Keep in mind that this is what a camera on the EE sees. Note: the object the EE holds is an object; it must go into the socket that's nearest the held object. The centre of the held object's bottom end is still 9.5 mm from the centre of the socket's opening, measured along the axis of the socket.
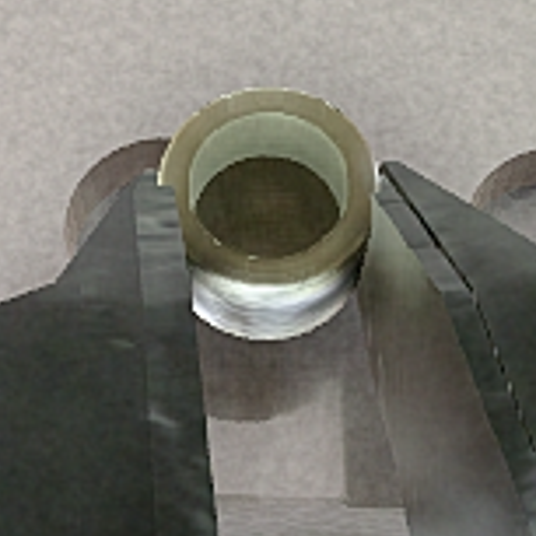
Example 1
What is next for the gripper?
Shift the object 7.6 mm left and 6.8 mm away from the camera. Then push it straight in.
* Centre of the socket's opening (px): [162, 227]
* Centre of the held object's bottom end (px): [265, 254]
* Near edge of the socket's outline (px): [168, 320]
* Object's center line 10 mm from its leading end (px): [268, 195]
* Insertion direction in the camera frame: [0.05, 0.27, 0.96]
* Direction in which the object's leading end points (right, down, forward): [0.03, 0.29, 0.96]
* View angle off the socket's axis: 23 deg
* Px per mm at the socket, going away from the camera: 11.8
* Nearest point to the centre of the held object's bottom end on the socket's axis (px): [155, 177]
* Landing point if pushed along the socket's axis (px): [265, 300]
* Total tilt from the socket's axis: 2 deg
